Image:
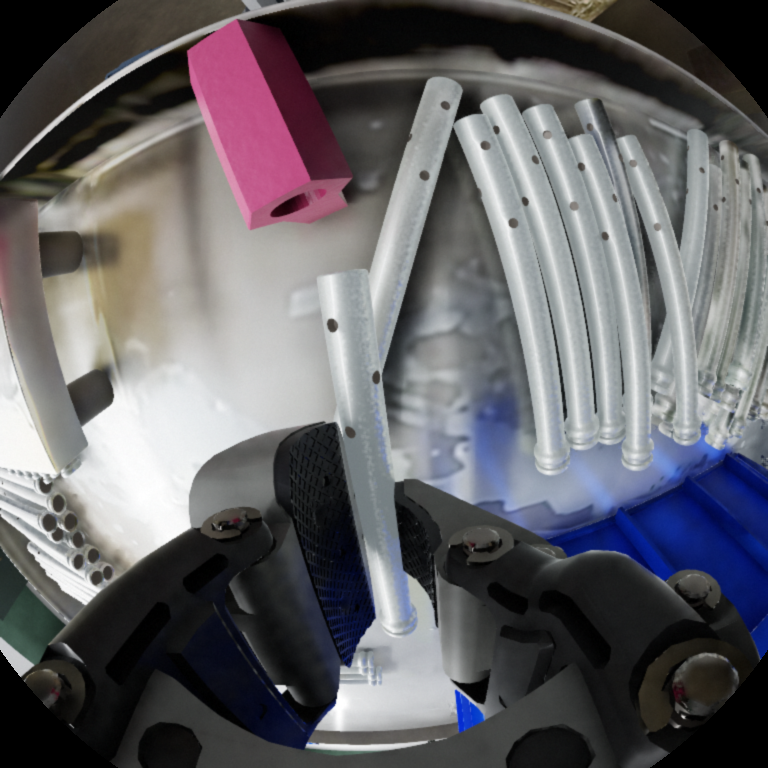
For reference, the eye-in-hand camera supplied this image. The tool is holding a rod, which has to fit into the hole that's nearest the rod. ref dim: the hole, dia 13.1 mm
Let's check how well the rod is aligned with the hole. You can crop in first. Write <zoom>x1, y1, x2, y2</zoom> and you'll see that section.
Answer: <zoom>180, 70, 580, 470</zoom>
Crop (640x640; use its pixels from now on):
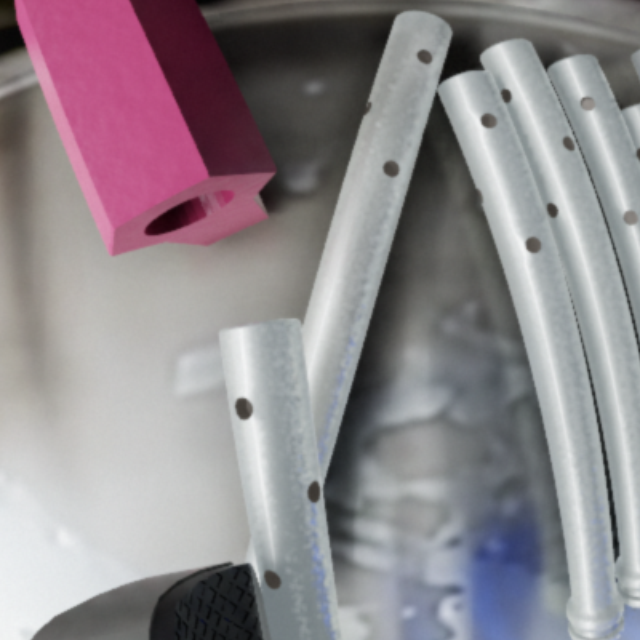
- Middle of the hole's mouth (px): (189, 213)
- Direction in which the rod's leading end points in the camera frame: [-0.12, -0.95, -0.30]
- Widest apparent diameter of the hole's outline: 99 px
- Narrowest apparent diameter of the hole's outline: 23 px
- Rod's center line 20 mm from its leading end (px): (279, 465)
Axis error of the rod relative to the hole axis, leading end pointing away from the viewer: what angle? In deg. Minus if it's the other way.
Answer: +3
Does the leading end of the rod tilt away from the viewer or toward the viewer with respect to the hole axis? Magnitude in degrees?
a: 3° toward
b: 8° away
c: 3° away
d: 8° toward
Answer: c
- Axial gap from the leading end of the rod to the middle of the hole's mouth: 18.1 mm
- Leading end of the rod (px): (259, 323)
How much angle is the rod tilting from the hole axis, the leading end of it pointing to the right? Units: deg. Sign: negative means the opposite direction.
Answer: +16
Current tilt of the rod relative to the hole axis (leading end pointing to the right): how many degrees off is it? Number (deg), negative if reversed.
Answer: +16
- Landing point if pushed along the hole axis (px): (207, 205)
